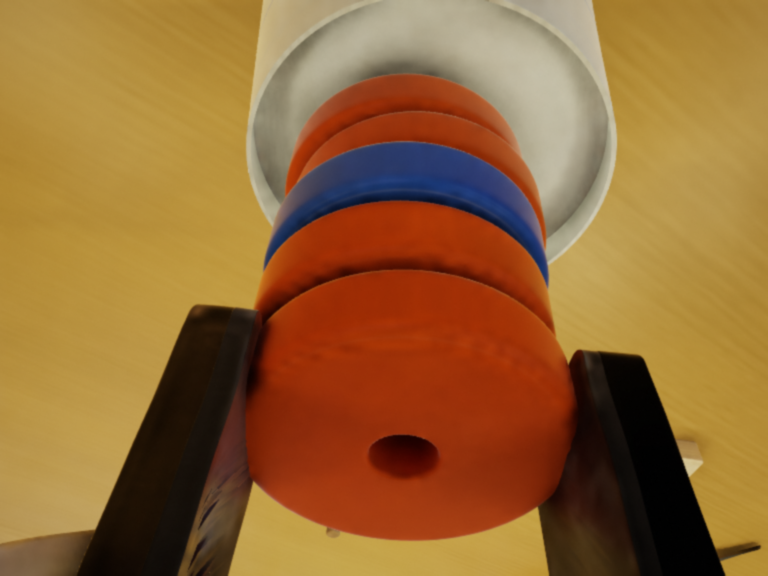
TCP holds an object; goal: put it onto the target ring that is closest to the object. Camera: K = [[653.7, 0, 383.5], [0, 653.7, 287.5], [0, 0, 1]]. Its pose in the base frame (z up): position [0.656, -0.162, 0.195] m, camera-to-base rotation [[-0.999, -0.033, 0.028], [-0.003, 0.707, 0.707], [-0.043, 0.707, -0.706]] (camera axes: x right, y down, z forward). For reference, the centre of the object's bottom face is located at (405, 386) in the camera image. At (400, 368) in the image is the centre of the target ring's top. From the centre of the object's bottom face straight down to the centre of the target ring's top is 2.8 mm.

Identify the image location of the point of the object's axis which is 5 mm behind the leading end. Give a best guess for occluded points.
(404, 421)
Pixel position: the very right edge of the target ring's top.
(555, 373)
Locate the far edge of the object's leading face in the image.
(402, 477)
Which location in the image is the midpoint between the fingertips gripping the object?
(407, 377)
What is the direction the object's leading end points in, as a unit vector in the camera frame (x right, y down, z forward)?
[0.05, -0.65, 0.76]
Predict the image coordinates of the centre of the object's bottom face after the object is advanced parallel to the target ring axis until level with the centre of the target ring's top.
(405, 367)
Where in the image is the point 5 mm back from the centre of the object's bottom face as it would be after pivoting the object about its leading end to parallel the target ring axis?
(404, 423)
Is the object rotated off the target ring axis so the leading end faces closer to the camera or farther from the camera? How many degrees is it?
4 degrees farther
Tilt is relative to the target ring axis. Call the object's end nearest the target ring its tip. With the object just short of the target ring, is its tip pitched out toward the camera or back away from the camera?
Back away from the camera
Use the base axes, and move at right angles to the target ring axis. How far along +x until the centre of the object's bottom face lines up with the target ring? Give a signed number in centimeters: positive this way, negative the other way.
0.06
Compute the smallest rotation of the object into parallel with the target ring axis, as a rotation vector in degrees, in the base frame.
[-4, 0, 0]
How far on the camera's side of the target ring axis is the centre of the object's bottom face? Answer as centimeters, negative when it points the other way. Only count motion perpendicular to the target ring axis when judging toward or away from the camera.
0.02
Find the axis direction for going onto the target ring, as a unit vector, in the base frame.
[0.00, 0.00, -1.00]
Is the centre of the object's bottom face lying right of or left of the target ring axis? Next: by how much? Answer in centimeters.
0.06 cm right
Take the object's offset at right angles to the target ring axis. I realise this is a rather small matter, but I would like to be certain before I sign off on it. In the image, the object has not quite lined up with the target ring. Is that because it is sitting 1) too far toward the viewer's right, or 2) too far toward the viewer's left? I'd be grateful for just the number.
1
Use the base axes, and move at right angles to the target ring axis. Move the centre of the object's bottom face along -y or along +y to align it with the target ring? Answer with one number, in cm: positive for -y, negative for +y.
-0.03
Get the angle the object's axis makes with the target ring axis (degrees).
4
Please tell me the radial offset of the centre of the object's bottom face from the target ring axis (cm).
0.07
